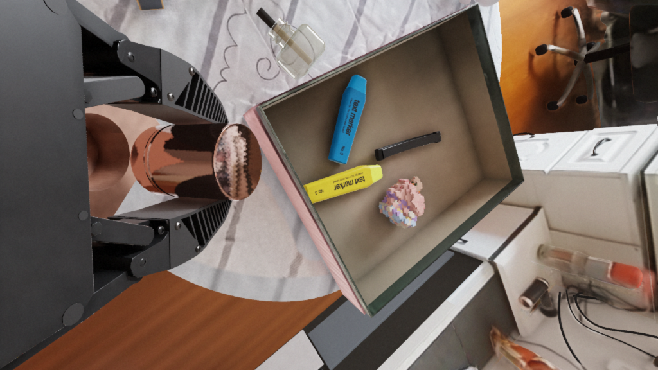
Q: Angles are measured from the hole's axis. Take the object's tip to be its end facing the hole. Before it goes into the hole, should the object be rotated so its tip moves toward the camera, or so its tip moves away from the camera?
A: It should be rotated so its tip moves toward the camera.

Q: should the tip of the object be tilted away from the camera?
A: no

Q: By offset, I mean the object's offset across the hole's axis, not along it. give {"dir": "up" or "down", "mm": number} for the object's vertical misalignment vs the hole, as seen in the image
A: {"dir": "down", "mm": 3.1}

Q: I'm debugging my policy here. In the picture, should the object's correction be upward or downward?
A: Upward

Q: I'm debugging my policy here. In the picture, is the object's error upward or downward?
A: Downward

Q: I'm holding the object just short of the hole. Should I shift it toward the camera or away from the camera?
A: I should shift it toward the camera.

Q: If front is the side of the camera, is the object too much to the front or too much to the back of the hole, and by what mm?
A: Too much to the back, 13.9 mm.

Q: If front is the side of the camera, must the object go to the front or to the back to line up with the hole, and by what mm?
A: To the front, 13.9 mm.
